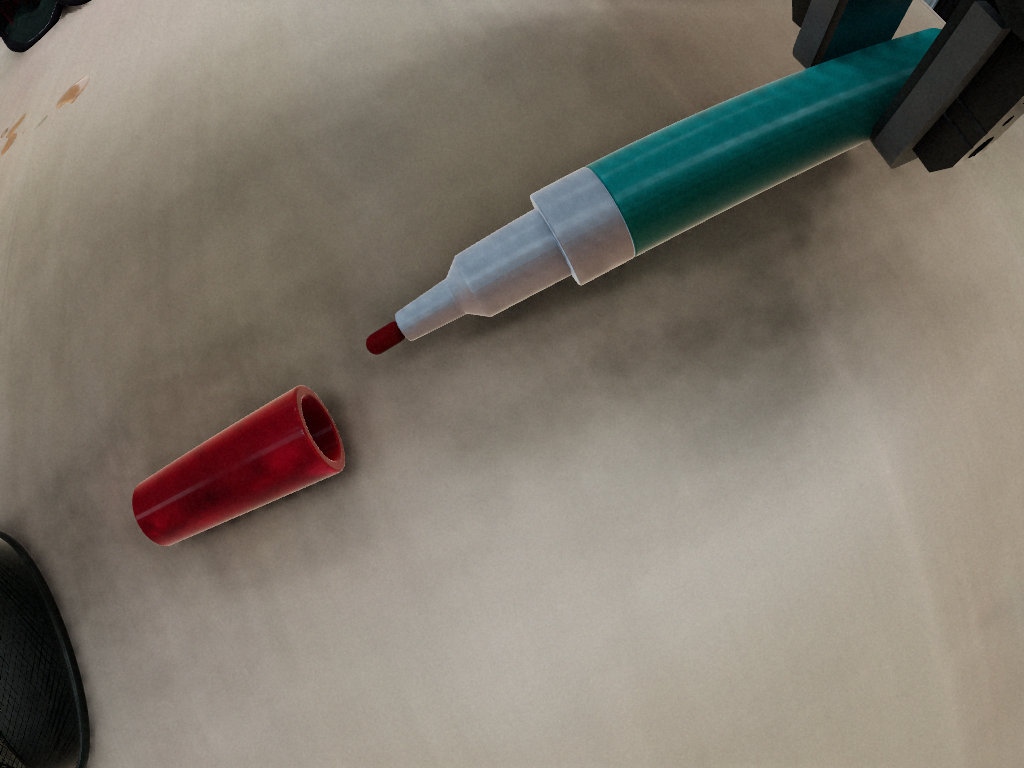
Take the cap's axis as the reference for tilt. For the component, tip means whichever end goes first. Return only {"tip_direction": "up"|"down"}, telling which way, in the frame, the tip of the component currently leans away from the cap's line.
{"tip_direction": "down"}

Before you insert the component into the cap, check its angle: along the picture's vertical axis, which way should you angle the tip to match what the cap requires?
Up

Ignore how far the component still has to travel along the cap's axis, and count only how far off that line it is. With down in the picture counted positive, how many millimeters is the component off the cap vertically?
-8.3 mm

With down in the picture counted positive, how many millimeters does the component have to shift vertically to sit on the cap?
8.3 mm

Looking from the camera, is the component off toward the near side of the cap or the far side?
Near side

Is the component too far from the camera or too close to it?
Too close to the camera, by 3.2 mm.

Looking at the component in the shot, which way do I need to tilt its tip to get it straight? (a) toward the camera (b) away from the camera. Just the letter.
a

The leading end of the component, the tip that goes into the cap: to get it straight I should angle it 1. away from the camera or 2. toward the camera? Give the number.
2
